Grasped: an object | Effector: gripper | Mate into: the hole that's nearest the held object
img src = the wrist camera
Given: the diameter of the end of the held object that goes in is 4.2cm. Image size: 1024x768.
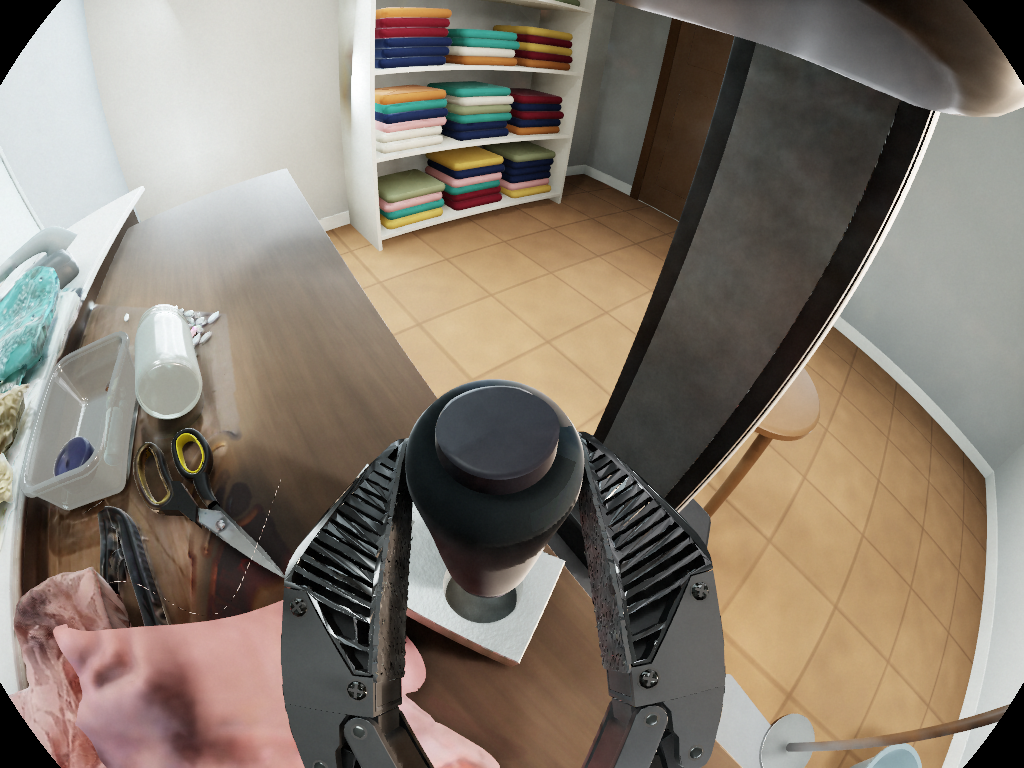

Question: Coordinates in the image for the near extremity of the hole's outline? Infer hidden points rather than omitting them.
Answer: (476, 622)
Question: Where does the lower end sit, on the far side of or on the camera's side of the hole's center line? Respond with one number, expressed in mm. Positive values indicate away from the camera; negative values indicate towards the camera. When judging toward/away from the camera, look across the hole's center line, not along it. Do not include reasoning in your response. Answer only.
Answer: 9.1
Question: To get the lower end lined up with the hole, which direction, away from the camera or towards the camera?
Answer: towards
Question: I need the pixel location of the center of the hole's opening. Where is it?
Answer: (483, 585)
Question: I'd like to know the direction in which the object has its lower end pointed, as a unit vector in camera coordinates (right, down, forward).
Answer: [-0.07, 0.64, 0.77]
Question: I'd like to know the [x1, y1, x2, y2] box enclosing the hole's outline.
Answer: [443, 548, 523, 623]
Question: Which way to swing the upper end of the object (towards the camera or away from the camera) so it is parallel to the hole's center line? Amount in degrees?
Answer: away, 3 degrees
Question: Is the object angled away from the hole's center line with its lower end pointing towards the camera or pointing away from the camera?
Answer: away
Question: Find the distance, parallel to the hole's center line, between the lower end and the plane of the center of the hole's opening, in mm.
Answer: Can't tell exactly when looking along the axis: probably 0 to 24 mm. A look from the side would help.
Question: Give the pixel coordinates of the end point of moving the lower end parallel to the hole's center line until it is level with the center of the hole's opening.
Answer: (486, 569)
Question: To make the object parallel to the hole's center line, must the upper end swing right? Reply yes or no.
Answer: yes
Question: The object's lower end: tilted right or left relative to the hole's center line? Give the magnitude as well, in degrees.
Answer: right, 2 degrees
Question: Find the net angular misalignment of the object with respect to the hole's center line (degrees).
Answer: 3 degrees
